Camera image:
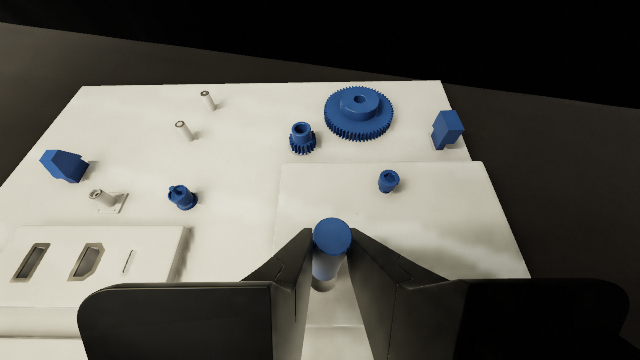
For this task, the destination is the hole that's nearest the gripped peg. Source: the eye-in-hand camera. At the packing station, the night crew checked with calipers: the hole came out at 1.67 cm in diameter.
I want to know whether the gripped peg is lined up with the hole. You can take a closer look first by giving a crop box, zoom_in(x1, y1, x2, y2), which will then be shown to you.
zoom_in(260, 210, 370, 320)
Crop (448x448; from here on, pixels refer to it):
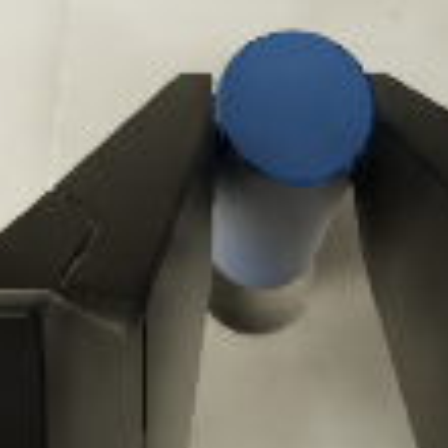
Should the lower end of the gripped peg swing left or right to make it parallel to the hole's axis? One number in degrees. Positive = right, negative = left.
4.6
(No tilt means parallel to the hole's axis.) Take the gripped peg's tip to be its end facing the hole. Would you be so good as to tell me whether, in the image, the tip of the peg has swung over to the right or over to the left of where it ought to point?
It has swung 4.6° over to the left.
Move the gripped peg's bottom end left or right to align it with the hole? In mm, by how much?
Left, 1.1 mm
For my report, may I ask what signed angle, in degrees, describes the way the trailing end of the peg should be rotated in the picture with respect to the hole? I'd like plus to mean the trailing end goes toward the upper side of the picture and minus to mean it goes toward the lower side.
-3.5°
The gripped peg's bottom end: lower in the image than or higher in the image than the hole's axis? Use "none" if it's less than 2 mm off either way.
Higher
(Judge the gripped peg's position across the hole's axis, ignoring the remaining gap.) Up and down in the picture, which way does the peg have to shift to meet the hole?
Down
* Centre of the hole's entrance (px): (255, 269)
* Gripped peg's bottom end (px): (261, 230)
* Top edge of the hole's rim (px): (254, 207)
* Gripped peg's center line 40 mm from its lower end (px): (288, 133)
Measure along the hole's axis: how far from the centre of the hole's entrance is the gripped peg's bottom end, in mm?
Can't tell exactly from nearly end-on: about 0 to 8 mm. A look from the side would settle it.
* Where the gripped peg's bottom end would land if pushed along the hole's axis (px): (262, 236)
